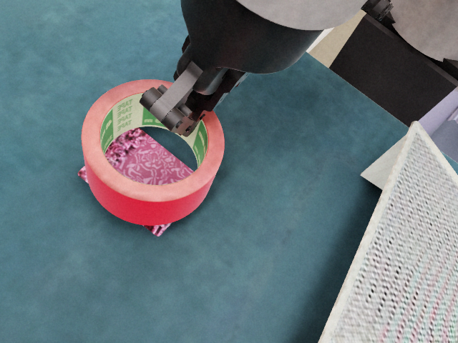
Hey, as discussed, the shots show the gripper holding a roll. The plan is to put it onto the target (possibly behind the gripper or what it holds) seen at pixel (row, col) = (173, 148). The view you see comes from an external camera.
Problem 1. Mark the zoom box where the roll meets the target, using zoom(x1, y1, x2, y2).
zoom(50, 60, 270, 280)
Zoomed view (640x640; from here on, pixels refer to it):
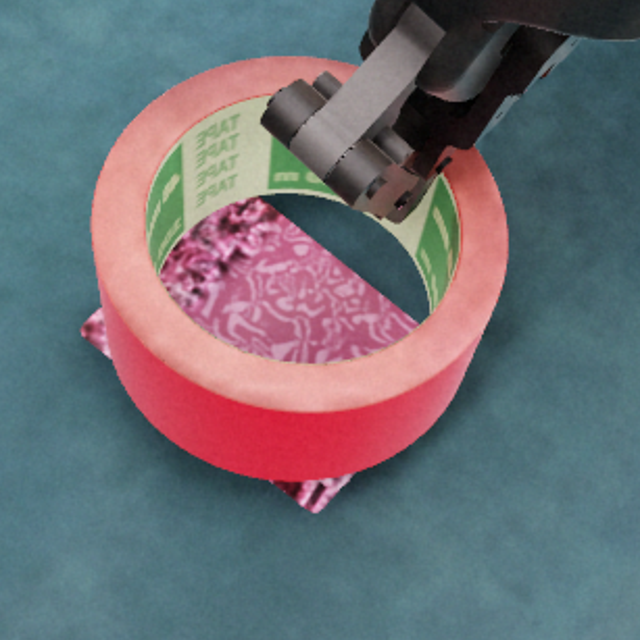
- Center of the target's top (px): (286, 331)
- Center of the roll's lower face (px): (294, 310)
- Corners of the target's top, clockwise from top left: (102, 303), (242, 181), (462, 357), (336, 496)
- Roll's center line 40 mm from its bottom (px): (305, 239)
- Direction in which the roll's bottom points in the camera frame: [-0.22, 0.44, 0.87]
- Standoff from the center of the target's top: 19.2 mm
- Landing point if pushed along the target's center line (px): (289, 339)
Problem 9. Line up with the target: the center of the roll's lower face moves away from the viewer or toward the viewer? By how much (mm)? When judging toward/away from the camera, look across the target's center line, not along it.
Away, 2.5 mm
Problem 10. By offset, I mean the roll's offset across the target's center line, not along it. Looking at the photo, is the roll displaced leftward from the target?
No
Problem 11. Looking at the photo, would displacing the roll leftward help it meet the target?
Yes
